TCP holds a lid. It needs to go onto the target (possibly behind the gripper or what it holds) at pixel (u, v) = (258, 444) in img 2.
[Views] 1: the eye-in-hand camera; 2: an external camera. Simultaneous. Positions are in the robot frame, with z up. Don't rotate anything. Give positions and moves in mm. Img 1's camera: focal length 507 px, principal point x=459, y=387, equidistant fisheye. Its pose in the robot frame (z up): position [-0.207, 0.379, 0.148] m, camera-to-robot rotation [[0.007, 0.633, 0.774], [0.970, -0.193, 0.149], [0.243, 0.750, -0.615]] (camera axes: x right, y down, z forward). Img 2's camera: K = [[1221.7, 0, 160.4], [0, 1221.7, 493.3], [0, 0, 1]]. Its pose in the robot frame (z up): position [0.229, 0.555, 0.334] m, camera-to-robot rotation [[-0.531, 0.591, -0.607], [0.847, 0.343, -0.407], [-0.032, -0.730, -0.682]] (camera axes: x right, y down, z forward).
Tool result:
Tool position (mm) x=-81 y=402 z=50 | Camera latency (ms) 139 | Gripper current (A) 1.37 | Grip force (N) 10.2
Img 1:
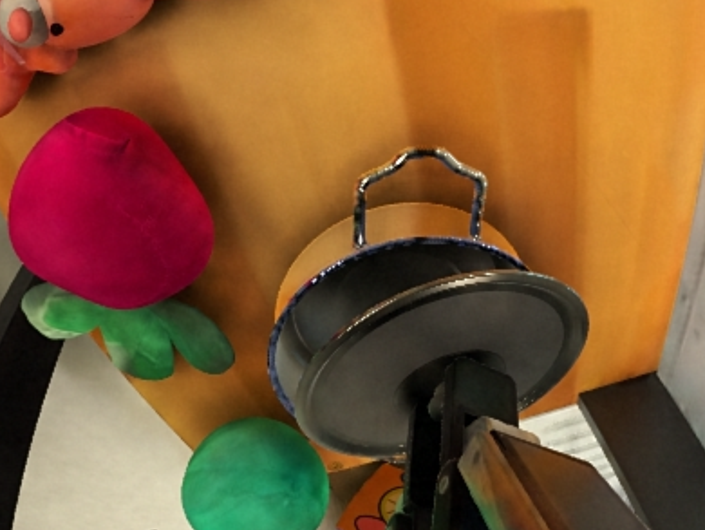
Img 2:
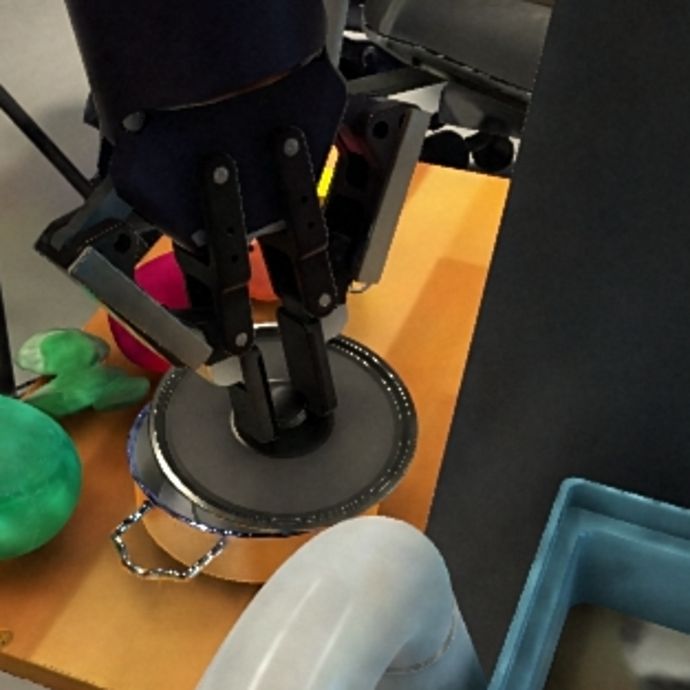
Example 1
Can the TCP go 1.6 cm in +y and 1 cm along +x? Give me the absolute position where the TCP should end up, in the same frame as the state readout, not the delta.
x=-71 y=418 z=50
